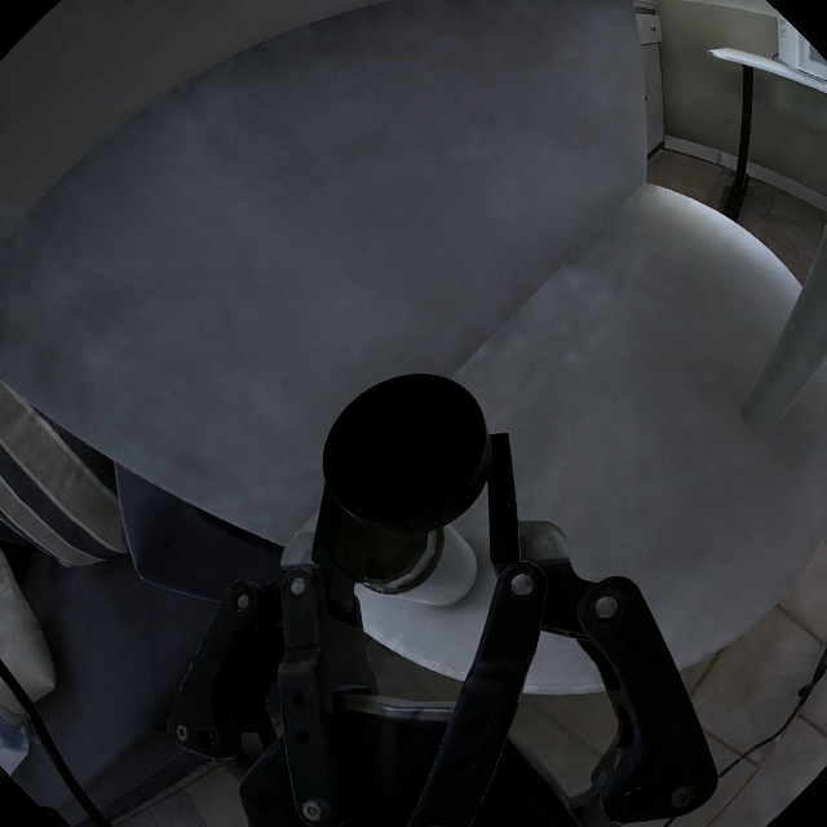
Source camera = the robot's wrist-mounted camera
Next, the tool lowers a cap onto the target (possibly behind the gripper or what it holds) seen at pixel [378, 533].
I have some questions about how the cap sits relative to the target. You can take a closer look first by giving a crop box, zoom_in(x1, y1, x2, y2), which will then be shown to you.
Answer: zoom_in(210, 280, 620, 690)
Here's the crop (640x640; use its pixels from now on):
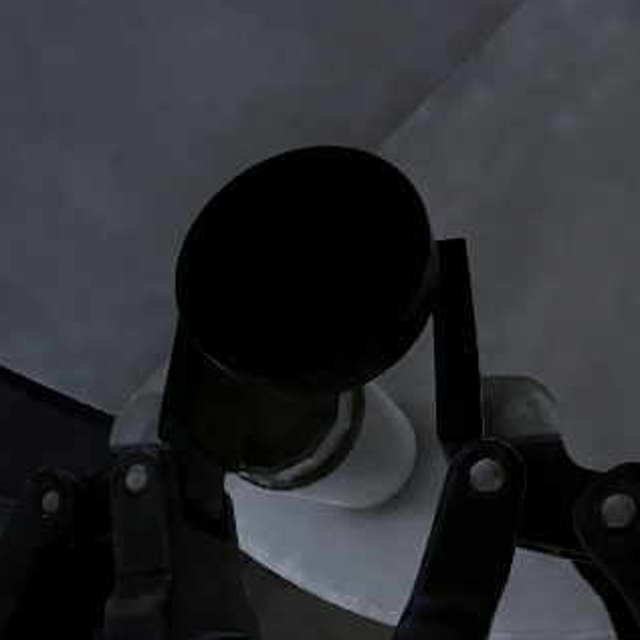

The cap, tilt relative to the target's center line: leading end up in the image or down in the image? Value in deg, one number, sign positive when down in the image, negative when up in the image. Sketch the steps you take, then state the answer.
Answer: Leading end at [315, 281]
10 mm back along its center line: [296, 251]
If it were straight, that would be at [296, 256]
The difference has a component of 4.4 px up in the image
At about 5.28 px/mm, that's 4.4 / 5.28 = 0.8 mm
Its tail end leans asin(0.8 / 10) = 5° that way, so its leading end points down in the image
Final answer: 5

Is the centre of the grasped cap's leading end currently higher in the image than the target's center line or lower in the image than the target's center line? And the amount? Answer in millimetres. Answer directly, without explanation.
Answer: higher, 10.7 mm

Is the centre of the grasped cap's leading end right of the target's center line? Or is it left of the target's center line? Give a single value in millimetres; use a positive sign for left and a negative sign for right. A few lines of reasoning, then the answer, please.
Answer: Leading end at [315, 281], target at [262, 395]
Gap along the axis ≈ 34.5 mm
Pushed straight on, it lands at [363, 342]
Its miss has a component of 101.0 px right
Scale that way ≈ 4.09 px/mm
Offset = 101.0 / 4.09 = 24.7 mm
Final answer: -24.7
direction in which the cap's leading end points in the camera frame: [0.31, 0.59, 0.75]
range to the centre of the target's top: 14.1 cm
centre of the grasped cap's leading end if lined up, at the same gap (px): [189, 349]
